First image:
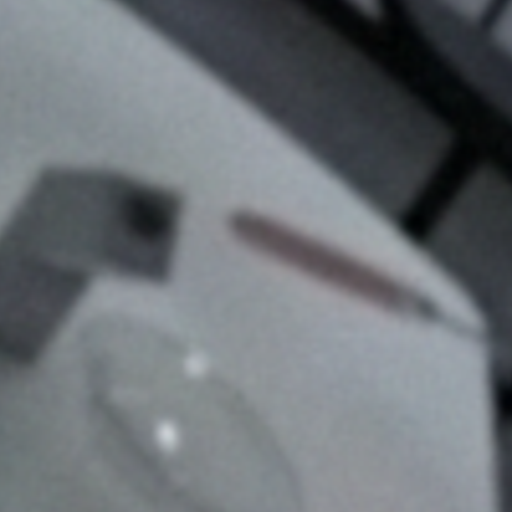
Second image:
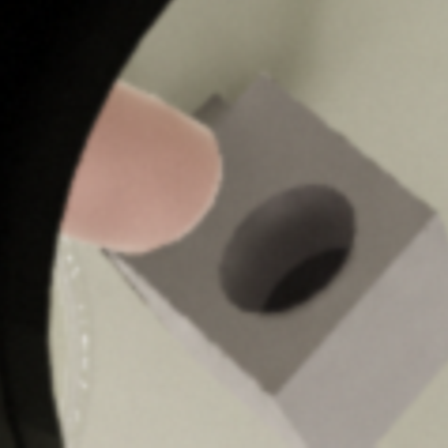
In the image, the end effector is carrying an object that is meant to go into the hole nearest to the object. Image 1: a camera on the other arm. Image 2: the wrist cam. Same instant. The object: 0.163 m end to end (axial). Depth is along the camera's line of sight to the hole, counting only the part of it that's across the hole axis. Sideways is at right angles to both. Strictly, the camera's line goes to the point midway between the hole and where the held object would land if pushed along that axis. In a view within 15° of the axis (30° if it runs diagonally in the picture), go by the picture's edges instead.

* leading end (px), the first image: (234, 221)
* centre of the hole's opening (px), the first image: (144, 217)
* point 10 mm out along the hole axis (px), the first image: (163, 218)
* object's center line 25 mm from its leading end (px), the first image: (300, 253)
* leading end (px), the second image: (189, 200)
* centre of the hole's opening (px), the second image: (287, 248)
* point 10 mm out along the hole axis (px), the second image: (270, 219)
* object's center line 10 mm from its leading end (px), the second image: (131, 175)
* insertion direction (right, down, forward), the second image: [0.26, 0.48, 0.84]
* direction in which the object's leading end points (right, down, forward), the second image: [0.57, 0.36, 0.74]
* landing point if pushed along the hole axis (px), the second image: (260, 308)
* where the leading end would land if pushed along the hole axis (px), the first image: (164, 215)

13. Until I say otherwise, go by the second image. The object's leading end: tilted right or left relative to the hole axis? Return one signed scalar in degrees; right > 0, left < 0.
+19

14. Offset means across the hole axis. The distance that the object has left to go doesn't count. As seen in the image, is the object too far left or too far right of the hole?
Too far left

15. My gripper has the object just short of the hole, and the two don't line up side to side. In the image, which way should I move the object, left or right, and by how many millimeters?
Right, 5.8 mm

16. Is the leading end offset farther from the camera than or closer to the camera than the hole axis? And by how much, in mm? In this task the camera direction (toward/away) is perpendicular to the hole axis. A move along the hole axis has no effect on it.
4.1 mm closer

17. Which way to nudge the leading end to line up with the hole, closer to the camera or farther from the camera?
farther

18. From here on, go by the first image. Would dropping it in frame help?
Yes

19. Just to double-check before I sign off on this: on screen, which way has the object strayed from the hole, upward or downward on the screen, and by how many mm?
Upward, 0.8 mm
